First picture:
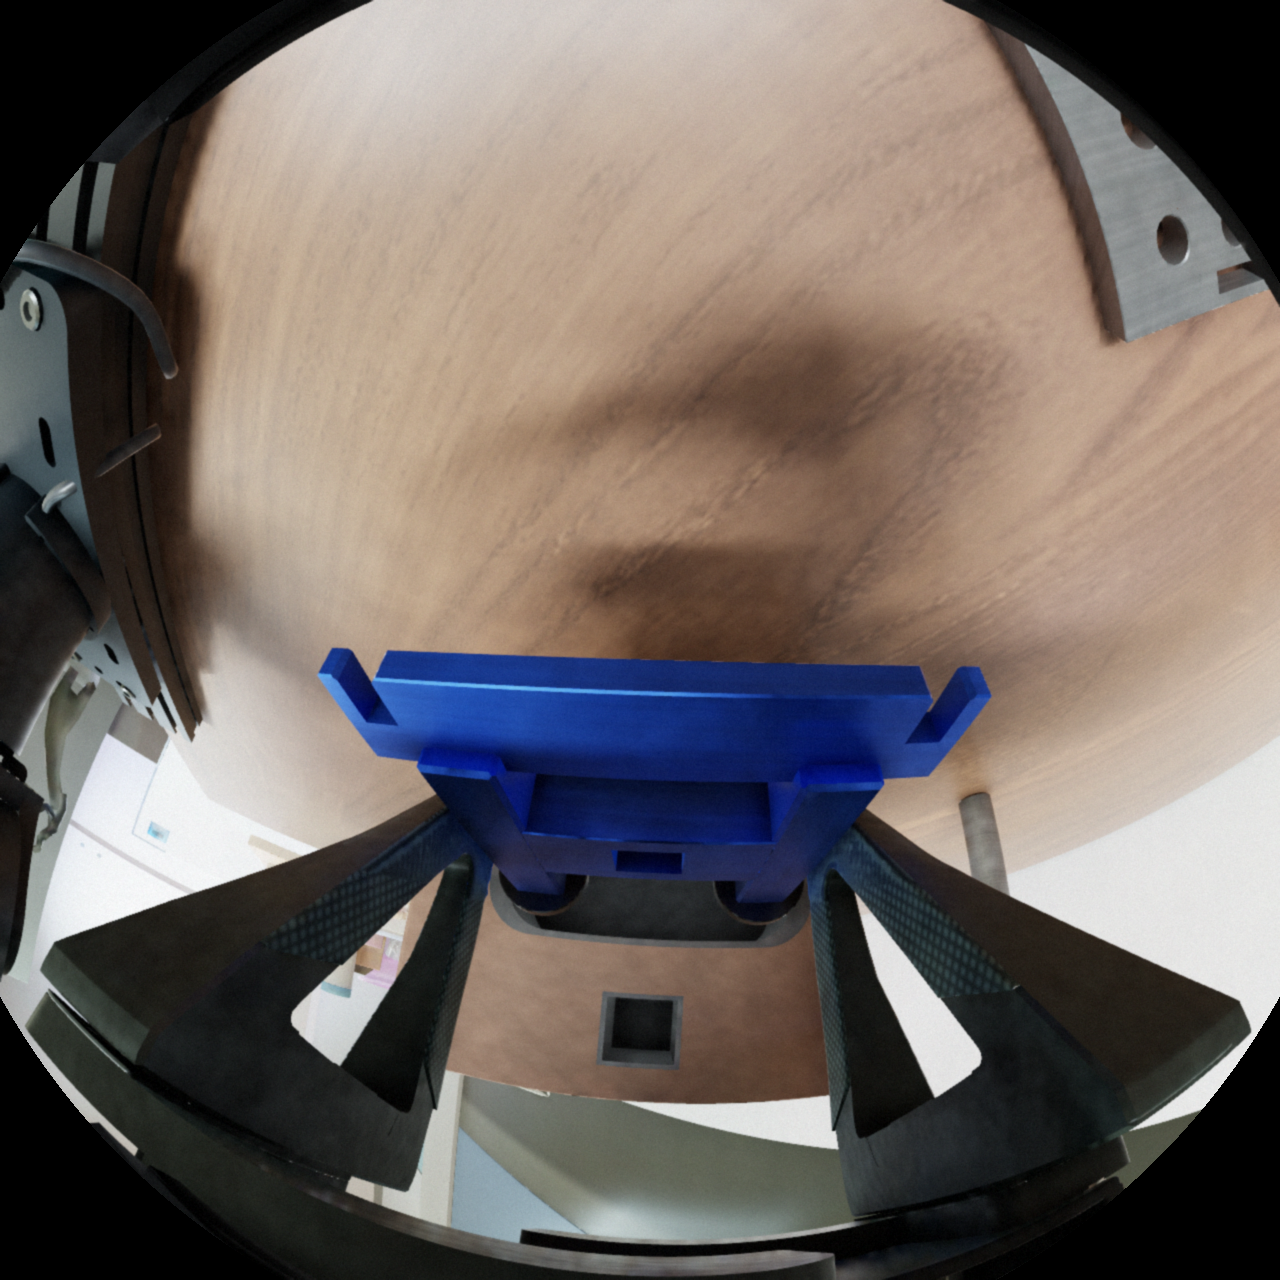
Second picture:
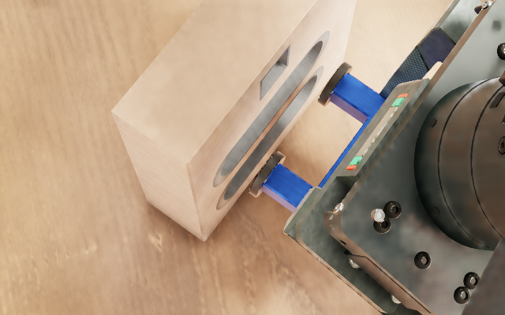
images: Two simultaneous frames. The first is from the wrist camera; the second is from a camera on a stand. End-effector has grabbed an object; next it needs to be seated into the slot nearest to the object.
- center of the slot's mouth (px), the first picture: (649, 894)
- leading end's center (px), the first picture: (650, 881)
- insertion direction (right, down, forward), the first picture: [0.02, 0.64, 0.77]
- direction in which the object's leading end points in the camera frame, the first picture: [0.02, 0.68, 0.73]
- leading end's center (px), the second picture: (297, 125)
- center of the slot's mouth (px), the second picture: (272, 108)
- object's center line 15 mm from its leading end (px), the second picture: (325, 145)
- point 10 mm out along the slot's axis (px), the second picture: (291, 120)
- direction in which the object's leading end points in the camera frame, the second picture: [-0.81, -0.57, 0.13]
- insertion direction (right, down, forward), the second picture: [-0.81, -0.56, 0.19]
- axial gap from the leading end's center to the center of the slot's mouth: 14 mm
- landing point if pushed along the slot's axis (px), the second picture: (272, 108)
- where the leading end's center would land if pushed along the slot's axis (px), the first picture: (650, 892)
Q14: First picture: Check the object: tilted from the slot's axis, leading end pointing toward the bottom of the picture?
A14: yes
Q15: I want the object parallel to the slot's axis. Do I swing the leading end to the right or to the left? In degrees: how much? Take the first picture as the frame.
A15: 0.0°
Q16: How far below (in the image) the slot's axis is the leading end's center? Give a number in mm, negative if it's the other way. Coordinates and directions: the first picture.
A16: -1
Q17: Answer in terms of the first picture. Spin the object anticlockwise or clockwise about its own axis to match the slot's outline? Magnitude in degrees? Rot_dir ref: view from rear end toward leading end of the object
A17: clockwise, 0.6°
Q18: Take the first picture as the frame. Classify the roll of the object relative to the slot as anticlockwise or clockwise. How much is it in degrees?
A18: anticlockwise, 0.6°
